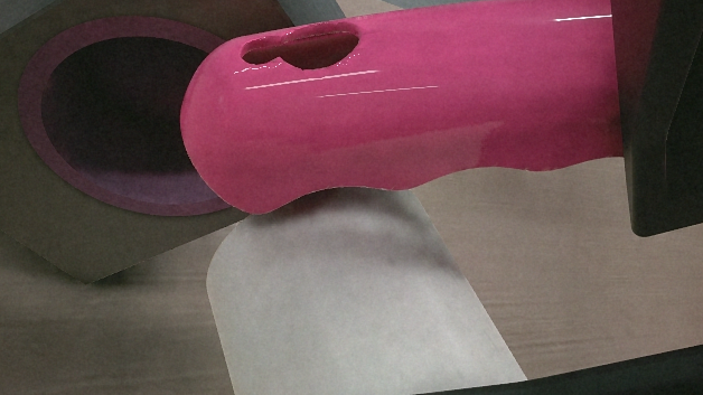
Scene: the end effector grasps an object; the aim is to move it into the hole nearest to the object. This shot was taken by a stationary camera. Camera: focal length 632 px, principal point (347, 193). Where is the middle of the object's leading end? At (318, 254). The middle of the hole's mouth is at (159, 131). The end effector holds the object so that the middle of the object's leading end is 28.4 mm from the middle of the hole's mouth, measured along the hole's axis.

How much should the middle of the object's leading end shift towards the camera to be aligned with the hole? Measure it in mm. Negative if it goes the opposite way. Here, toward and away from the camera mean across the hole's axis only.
1.7

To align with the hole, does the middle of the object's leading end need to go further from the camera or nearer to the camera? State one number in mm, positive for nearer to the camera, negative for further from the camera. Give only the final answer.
1.7
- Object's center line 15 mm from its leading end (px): (346, 319)
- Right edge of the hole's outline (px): (269, 141)
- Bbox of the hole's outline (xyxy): [41, 36, 269, 204]
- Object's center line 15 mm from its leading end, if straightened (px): (321, 323)
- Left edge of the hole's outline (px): (42, 120)
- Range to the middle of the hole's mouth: 13.8 cm
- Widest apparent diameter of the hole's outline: 232 px
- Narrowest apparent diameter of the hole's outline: 163 px

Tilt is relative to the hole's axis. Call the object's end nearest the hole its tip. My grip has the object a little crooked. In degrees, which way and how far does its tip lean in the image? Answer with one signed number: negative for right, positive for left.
17°

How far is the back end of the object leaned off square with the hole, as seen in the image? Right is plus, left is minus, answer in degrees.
17°
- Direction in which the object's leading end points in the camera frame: [-0.35, -0.69, 0.63]
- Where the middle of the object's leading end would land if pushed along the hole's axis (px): (314, 151)
